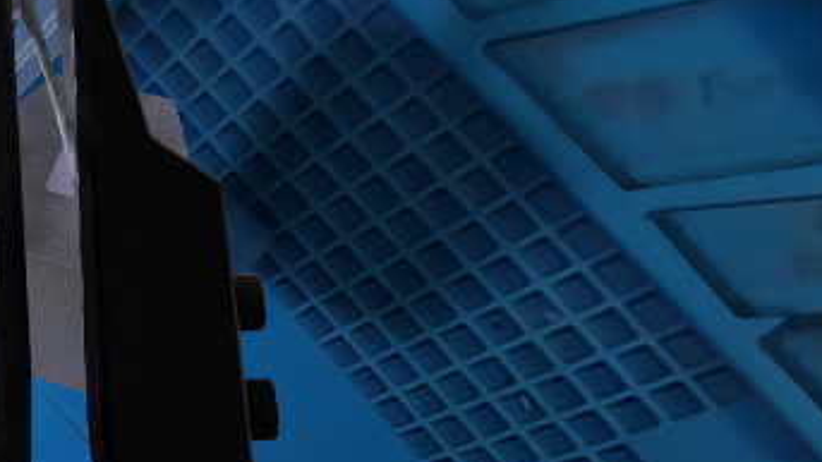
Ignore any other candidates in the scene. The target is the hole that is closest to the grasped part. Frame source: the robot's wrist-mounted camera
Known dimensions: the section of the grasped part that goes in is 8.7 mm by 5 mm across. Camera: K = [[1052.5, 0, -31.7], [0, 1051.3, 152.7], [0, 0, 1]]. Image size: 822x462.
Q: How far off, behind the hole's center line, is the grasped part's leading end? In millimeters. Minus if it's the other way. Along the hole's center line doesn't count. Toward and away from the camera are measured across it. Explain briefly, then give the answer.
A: Leading end at (77, 157), hole at (79, 166)
Gap along the axis ≈ 2.2 mm
Pushed straight in, it lands at (78, 165)
Its miss has a component of 1.1 px away from the viewer
Scale that way ≈ 5.48 px/mm
Offset = 1.1 / 5.48 = 0.2 mm
So: 0.2
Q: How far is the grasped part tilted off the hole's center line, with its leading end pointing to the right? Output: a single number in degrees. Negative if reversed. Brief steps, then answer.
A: Leading end at (77, 157)
30 mm back along its center line: (54, 35)
If it were straight, that would be at (64, 21)
The difference has a component of 11.0 px to the left
At about 8.01 px/mm, that's 11.0 / 8.01 = 1.4 mm
Its rear end leans asin(1.4 / 30) = 3° that way, so its leading end points to the right
So: 3
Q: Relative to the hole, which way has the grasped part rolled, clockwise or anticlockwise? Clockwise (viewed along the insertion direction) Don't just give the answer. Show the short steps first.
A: Across its leading end, its midline runs from (67, 159) to (87, 154)
Matched to the hole, that would run from (68, 154) to (87, 159)
So it's rolled about 33° anticlockwise
So: anticlockwise
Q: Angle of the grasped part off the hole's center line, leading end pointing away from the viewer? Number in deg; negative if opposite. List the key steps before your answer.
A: If it were straight, the grasped part would be seen about 35° from end-on
It's seen about 31° from end-on
Its rear end leans 35 - 31 = 4° toward the viewer, so its leading end points away from the viewer
So: 4
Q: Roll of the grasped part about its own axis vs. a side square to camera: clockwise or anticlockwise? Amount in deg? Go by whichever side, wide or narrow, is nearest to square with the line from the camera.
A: 5 degrees anticlockwise
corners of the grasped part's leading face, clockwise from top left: (62, 139), (81, 134), (93, 175), (73, 180)
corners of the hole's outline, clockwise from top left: (69, 132), (115, 143), (91, 202), (43, 189)
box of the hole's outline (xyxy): [43, 132, 115, 202]
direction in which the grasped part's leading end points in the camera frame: [0.18, 0.51, 0.84]
